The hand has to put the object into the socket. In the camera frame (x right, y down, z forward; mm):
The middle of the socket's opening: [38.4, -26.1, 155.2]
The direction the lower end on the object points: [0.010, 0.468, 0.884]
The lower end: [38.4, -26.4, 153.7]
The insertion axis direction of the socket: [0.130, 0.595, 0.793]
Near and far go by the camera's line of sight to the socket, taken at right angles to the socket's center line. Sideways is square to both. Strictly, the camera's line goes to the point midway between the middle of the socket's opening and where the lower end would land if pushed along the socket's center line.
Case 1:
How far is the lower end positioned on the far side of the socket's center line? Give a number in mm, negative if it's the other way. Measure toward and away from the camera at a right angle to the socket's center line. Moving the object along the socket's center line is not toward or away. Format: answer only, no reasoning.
-0.6

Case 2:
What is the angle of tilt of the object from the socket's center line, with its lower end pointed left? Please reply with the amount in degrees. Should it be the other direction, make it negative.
+9

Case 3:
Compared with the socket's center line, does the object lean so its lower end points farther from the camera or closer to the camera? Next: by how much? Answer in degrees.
farther, 7°

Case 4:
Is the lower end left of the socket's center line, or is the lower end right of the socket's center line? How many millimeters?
right, 0.3 mm
